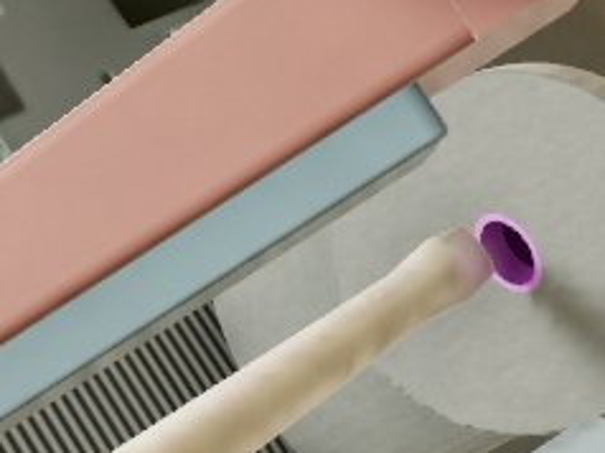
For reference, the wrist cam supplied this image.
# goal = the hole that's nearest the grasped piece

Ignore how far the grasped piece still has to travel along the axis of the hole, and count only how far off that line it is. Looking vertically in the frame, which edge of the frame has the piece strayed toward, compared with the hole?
The top edge
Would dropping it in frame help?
Yes
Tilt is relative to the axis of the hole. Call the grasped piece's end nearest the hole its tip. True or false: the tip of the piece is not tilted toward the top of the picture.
False
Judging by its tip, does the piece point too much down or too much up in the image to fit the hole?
up
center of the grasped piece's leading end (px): [477, 249]
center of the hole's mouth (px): [507, 253]
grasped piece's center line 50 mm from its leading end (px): [362, 335]
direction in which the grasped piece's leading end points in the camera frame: [0.40, -0.06, 0.91]
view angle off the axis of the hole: 13.1°
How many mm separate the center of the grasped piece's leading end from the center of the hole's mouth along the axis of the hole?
Hard to tell from nearly end-on: about 0 to 22 mm. A look from the side would help.
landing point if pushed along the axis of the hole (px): [482, 245]
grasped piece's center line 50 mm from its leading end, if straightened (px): [384, 314]
